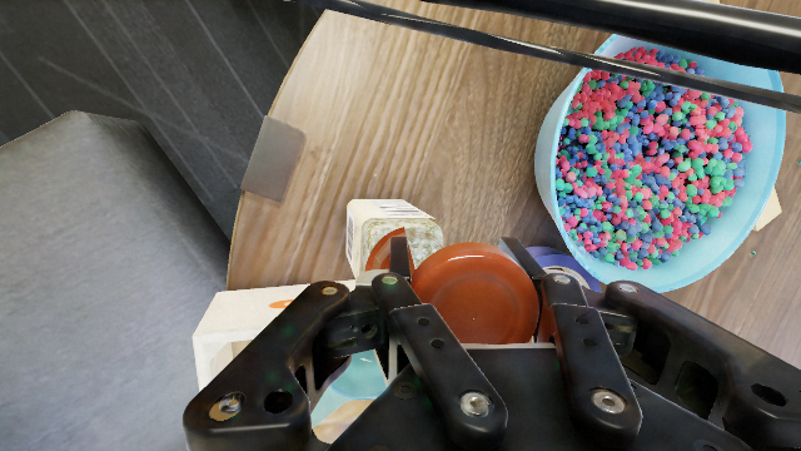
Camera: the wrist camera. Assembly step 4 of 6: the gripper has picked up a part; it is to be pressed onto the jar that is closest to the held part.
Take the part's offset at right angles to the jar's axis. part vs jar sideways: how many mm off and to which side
8 mm, right
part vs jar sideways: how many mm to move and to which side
8 mm, left
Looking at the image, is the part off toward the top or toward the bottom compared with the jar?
It's off toward the top of the image.
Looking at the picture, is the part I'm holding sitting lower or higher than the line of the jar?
higher
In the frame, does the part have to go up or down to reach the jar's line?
It has to go down in the frame.
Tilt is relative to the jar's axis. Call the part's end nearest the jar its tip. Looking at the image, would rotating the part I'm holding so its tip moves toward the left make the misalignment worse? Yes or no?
No
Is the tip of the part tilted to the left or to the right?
The tip is tilted to the right.
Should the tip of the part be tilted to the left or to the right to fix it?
The tip should be tilted to the left.
